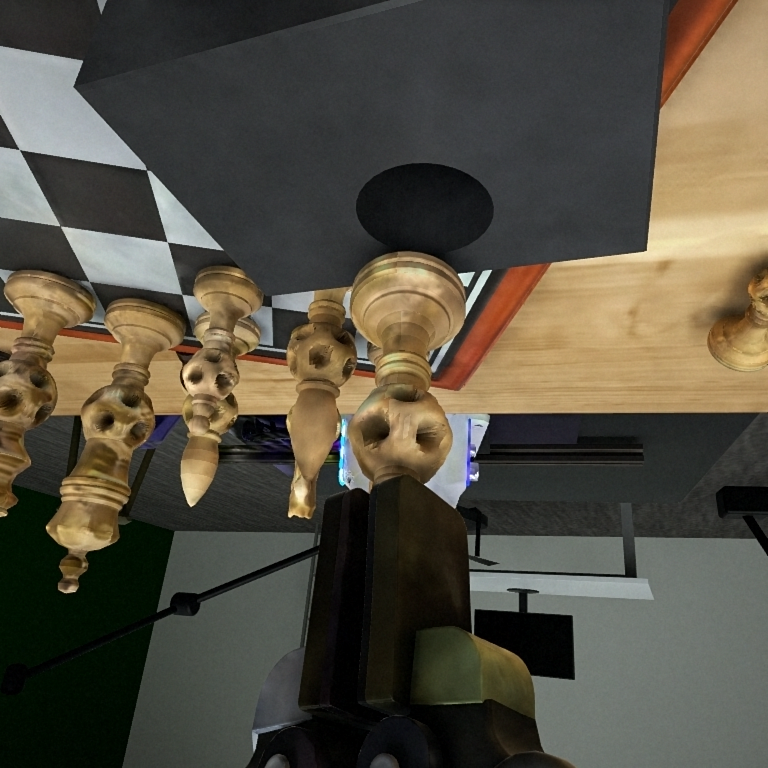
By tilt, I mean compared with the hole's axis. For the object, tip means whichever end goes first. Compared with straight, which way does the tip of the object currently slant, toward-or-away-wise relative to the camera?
Away from the camera
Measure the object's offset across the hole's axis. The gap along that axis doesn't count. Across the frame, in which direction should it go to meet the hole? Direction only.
right
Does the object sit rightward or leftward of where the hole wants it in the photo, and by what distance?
Leftward, 2 mm
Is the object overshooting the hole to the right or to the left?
left
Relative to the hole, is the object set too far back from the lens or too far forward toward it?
Too far back from the lens, 20 mm.
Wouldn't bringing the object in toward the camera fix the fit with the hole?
Yes
